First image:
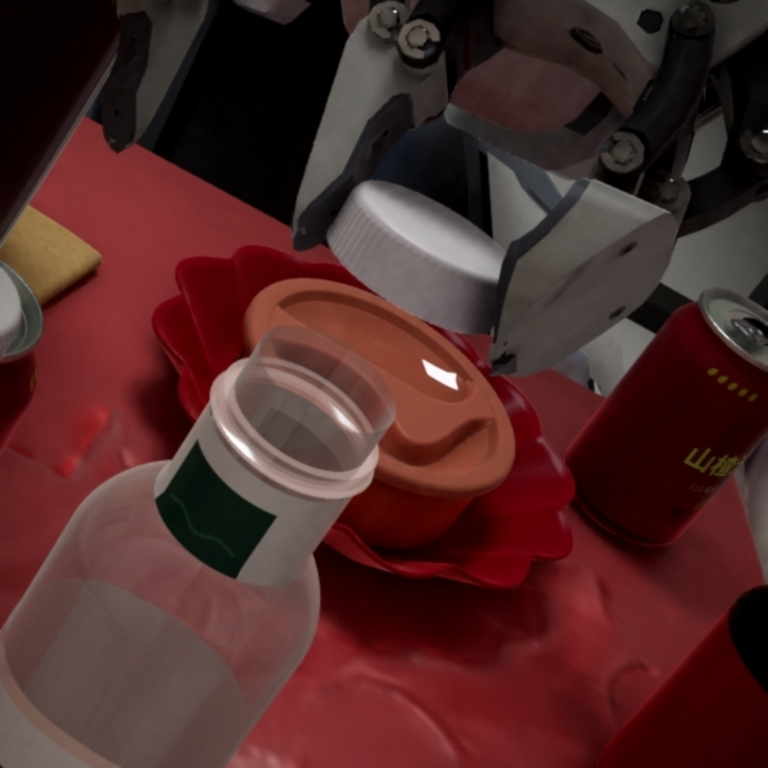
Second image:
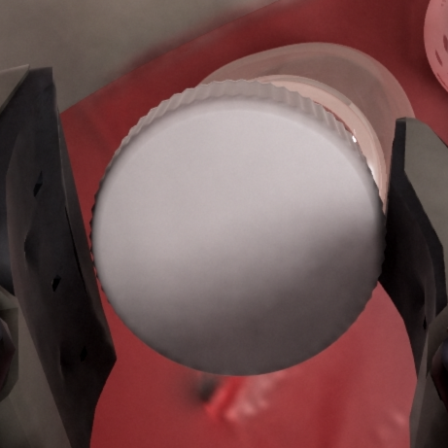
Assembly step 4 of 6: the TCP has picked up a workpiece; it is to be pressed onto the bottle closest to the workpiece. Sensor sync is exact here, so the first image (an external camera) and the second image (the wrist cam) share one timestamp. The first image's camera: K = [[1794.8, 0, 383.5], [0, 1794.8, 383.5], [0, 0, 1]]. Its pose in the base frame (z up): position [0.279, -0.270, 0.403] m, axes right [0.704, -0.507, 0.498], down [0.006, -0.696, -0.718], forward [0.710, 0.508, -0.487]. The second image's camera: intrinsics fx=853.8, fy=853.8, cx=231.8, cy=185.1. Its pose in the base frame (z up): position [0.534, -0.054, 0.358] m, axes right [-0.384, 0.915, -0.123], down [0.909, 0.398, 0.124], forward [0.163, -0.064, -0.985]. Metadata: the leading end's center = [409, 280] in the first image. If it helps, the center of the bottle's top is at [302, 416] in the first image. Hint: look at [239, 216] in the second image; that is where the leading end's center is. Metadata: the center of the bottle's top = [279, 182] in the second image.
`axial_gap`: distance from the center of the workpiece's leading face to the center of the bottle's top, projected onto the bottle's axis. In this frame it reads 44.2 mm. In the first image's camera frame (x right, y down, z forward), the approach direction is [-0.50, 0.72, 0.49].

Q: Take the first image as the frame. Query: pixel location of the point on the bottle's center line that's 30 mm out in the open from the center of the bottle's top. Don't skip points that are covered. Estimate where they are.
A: [367, 320]

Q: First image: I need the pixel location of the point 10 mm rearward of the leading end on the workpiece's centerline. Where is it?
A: [432, 242]

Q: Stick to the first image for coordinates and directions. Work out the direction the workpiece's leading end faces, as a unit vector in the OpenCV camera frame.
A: [-0.48, 0.80, 0.35]

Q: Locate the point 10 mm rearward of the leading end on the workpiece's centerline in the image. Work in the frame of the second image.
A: [237, 237]

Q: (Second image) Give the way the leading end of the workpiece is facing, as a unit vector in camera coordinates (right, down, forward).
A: [0.03, -0.26, 0.97]

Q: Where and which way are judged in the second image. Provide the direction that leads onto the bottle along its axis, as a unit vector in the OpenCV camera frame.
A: [0.12, -0.12, 0.98]

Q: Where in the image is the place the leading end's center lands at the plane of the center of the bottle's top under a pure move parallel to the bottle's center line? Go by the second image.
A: [264, 181]

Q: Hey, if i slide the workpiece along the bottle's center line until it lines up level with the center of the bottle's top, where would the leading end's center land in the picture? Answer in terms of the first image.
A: [311, 425]

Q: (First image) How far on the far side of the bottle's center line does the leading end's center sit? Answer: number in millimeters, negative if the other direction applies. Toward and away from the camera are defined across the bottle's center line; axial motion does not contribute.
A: -0.9

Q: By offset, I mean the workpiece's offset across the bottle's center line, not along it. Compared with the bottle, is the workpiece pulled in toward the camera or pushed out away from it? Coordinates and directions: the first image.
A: Pulled in

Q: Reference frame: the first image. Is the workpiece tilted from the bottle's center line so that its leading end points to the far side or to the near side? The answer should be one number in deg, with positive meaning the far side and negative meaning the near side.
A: -9.0

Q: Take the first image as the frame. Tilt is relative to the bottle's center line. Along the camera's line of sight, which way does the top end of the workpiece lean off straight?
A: Away from the camera

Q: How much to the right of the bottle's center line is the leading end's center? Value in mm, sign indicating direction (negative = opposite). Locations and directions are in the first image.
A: 2.8

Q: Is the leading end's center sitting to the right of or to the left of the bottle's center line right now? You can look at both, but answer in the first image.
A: Right

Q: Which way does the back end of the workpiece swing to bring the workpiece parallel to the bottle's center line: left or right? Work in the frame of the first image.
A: Right

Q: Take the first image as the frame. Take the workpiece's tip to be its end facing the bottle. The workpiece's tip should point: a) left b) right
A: a
